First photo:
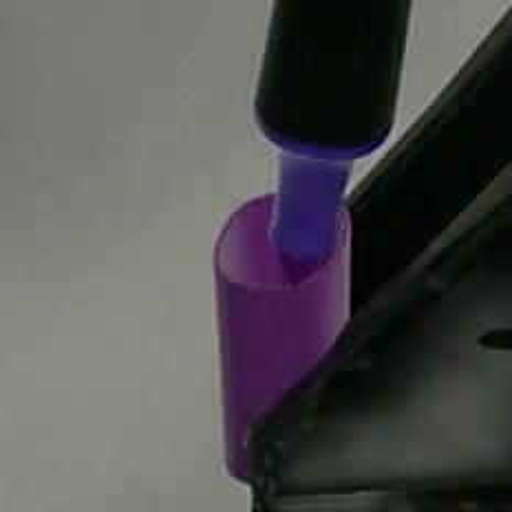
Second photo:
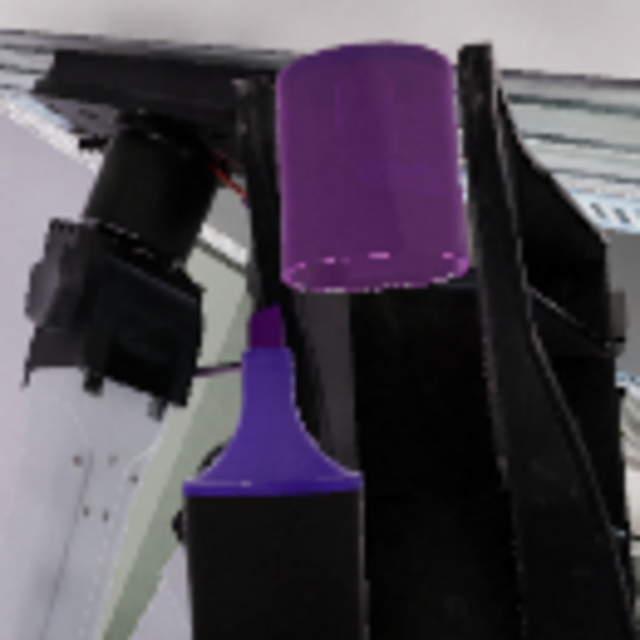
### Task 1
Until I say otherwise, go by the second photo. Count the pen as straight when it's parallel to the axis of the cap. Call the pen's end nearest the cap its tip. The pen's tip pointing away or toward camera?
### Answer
toward
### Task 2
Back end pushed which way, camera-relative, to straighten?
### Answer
Toward the camera.
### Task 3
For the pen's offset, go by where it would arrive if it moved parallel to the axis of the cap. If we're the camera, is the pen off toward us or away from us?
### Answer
away from us
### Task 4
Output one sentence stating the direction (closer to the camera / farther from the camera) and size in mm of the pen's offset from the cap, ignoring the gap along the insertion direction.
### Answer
The pen is 5.3 mm farther from the camera.
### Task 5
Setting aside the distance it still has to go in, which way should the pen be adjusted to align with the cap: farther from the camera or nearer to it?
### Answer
Nearer
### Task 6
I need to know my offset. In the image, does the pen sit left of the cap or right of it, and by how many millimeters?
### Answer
Left of it, 16.6 mm
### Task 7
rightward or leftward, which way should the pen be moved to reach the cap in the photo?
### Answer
rightward
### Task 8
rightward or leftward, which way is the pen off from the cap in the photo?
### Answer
leftward
